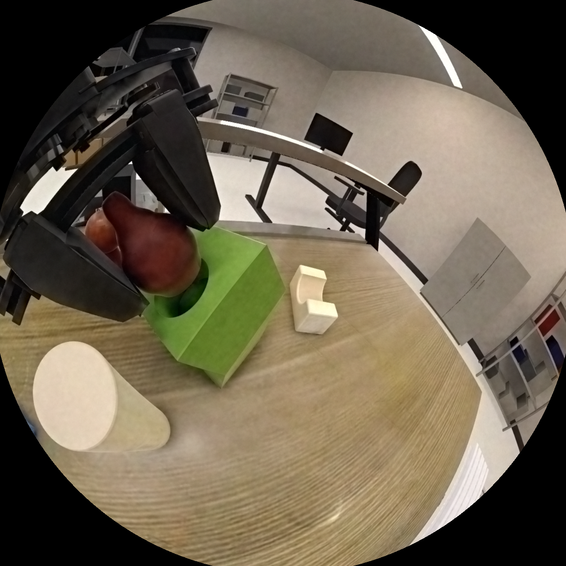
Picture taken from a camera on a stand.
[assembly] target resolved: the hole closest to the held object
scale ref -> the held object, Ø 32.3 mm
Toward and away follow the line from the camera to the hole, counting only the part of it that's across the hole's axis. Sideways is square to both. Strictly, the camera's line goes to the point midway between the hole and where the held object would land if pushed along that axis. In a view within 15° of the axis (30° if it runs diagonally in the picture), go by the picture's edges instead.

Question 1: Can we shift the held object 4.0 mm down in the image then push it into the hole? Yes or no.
Yes. It's already straight, so go ahead.

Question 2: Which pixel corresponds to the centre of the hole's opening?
(179, 284)

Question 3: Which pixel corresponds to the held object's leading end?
(178, 272)

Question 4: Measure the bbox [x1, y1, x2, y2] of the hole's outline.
[154, 256, 208, 317]

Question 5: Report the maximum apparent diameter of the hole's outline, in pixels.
70

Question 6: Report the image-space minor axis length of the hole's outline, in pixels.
43

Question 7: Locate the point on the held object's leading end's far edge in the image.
(167, 262)

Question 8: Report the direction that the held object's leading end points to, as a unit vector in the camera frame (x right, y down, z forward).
[0.24, 0.51, 0.83]

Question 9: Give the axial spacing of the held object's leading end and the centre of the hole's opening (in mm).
5.4

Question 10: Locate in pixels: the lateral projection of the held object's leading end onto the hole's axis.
(172, 278)

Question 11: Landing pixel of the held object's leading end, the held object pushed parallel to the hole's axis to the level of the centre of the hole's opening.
(184, 278)
